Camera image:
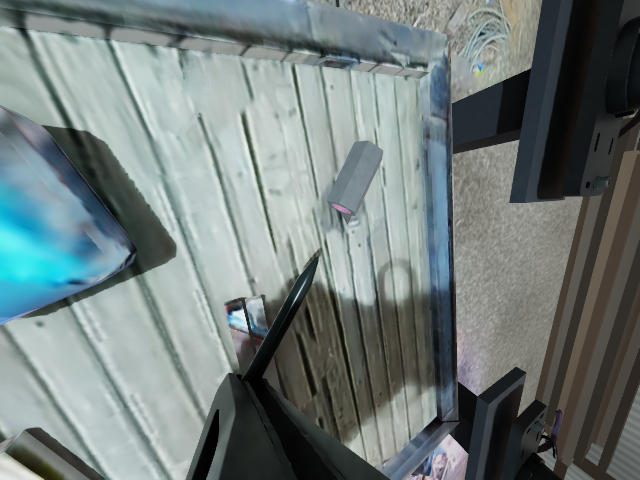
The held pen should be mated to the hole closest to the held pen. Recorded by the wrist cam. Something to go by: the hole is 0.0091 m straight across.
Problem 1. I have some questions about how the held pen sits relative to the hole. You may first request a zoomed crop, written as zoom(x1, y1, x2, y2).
zoom(270, 180, 410, 320)
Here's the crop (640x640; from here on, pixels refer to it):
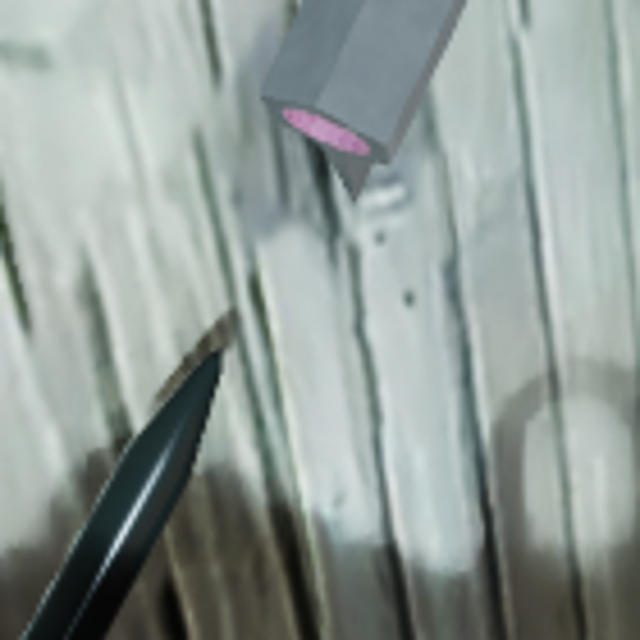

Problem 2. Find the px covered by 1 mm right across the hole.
9.0

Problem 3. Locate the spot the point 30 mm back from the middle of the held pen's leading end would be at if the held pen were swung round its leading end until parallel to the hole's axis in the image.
[101, 601]

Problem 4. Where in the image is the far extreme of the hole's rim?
[321, 139]

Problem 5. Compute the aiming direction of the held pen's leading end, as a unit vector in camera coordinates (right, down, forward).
[0.48, -0.87, 0.11]

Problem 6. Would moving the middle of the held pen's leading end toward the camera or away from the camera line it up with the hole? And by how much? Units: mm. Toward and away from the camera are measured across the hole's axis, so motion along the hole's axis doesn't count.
Can't tell exactly from this view: somewhere between 4.0 mm toward and 7.0 mm away. A closer look or another angle would help.

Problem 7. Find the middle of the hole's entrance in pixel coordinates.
[325, 131]

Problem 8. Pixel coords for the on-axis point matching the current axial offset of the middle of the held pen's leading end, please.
[224, 344]

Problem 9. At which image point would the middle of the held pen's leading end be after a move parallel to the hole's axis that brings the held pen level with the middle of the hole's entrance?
[326, 125]

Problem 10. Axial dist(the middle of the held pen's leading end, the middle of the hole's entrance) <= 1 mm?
no

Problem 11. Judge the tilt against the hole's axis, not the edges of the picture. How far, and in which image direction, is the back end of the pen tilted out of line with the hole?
3° to the left

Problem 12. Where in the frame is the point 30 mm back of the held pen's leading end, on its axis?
[84, 600]

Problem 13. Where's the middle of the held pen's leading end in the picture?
[222, 345]

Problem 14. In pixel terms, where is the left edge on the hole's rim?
[287, 114]
